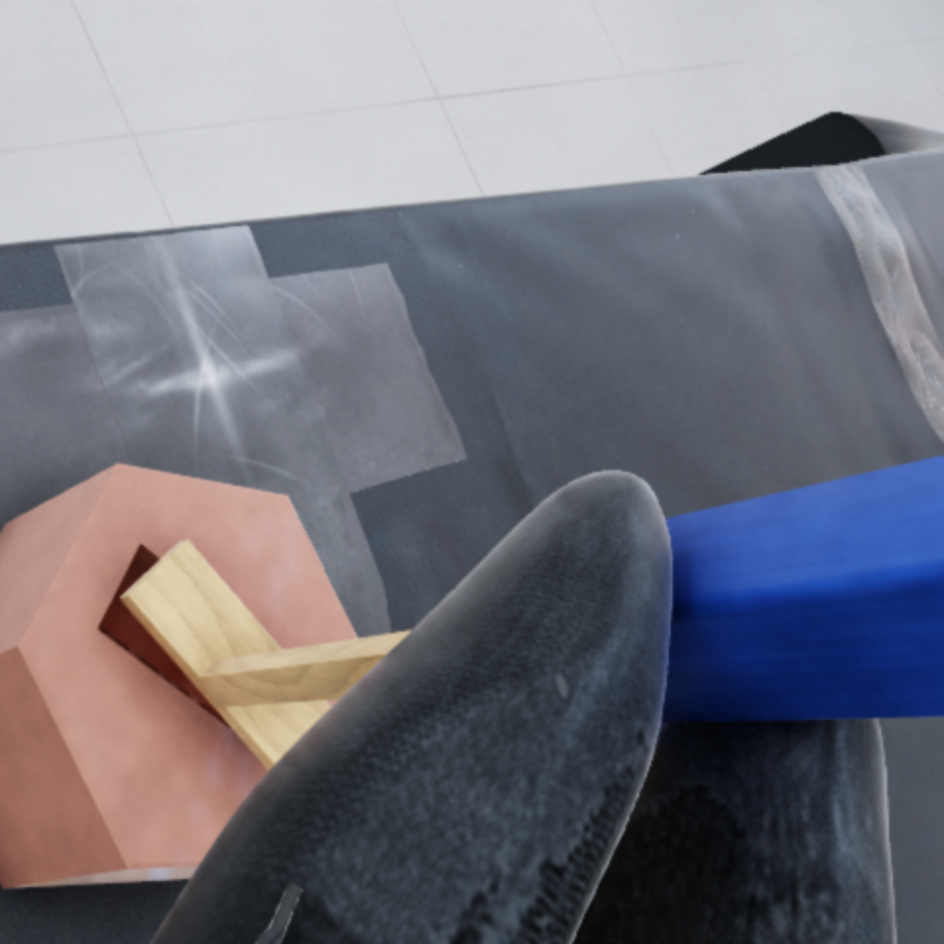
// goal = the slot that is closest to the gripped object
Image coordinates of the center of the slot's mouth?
[218, 661]
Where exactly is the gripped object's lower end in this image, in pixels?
[230, 664]
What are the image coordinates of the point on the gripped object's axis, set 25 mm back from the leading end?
[289, 656]
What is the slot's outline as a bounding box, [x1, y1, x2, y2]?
[97, 543, 325, 777]
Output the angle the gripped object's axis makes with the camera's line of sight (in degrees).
22
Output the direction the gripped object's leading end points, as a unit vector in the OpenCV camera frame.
[-0.43, 0.22, 0.88]
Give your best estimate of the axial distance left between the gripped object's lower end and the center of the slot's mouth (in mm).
8.9
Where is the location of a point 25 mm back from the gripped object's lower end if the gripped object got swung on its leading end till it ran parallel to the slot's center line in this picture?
[325, 634]
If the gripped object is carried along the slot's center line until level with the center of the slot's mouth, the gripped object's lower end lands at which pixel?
[199, 674]
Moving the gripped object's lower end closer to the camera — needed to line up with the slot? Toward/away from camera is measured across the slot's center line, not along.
no
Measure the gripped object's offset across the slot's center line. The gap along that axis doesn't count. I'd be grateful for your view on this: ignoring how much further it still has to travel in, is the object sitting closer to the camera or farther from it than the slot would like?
closer
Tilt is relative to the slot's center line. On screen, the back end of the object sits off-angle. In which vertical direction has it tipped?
Down
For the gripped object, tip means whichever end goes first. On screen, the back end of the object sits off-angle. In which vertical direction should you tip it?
Up
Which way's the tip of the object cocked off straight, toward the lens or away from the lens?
Away
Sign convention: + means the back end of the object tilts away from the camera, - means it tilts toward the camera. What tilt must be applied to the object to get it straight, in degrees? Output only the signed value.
+18
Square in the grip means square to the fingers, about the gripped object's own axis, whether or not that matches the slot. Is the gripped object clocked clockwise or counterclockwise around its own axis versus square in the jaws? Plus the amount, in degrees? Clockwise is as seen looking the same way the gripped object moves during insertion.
8° clockwise
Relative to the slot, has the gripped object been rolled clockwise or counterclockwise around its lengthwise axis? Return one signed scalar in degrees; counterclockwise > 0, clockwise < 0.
-15
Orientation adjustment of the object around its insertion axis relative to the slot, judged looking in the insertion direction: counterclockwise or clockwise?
counterclockwise
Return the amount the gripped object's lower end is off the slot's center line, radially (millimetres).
5.0
